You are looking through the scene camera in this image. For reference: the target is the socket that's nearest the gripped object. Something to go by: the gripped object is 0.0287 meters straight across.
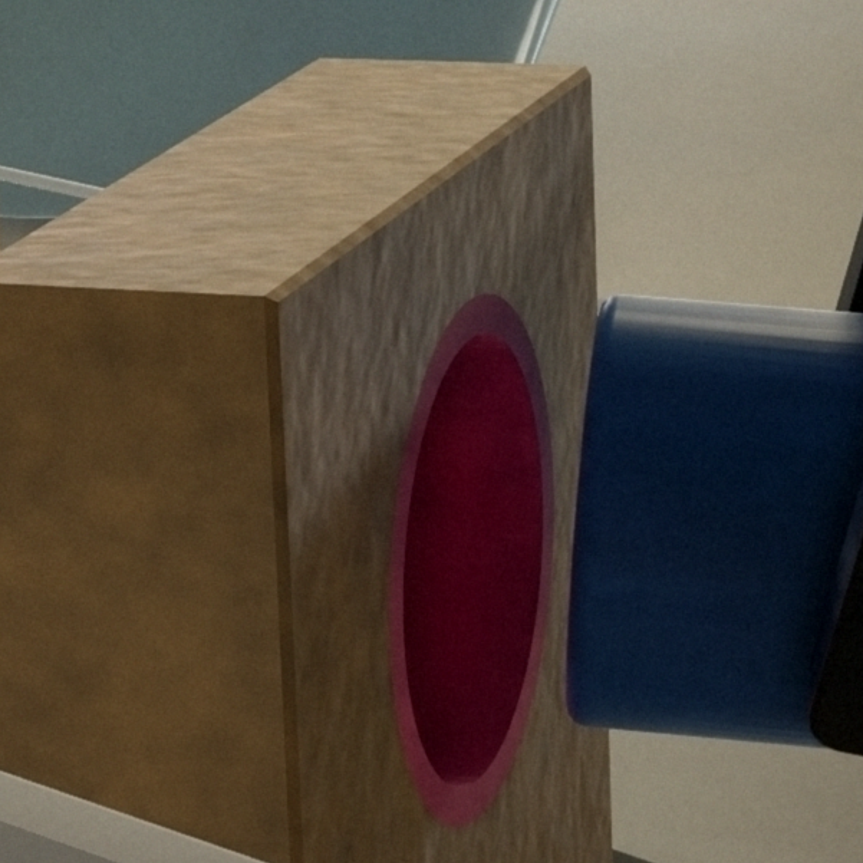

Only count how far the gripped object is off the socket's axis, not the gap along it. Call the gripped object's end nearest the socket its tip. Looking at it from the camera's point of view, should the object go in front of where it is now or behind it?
front

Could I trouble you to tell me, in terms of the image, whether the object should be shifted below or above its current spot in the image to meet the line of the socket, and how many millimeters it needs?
Below, 4 mm

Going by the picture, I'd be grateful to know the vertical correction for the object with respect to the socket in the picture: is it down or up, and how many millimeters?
Down, 4 mm

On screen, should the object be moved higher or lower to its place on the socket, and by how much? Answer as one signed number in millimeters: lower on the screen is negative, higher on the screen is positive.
-4 mm

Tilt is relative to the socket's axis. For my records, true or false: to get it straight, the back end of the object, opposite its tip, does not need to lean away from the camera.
True
